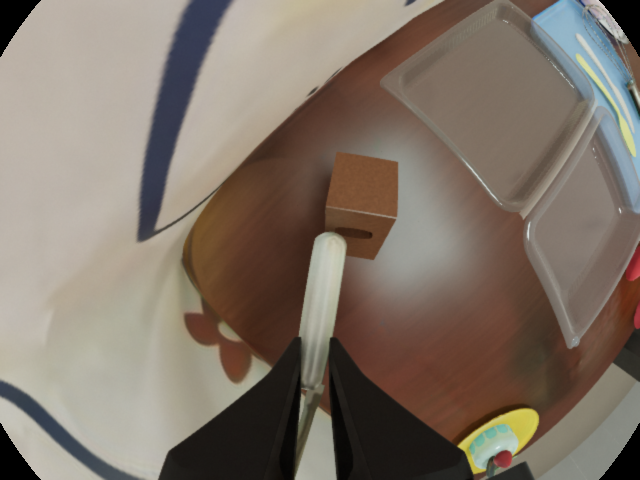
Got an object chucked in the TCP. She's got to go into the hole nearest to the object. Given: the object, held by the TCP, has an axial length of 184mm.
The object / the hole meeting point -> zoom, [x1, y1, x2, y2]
[270, 200, 410, 340]
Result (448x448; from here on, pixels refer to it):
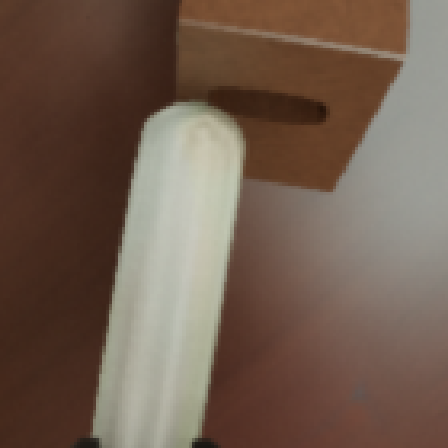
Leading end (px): (199, 107)
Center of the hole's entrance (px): (268, 106)
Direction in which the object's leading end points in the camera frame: [0.16, -0.81, 0.57]
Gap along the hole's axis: 1.3 mm
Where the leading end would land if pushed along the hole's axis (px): (200, 101)
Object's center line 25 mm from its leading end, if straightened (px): (174, 247)
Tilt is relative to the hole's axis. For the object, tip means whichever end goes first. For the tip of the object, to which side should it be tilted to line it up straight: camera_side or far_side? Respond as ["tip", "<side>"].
["tip", "camera_side"]
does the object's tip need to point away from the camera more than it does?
no
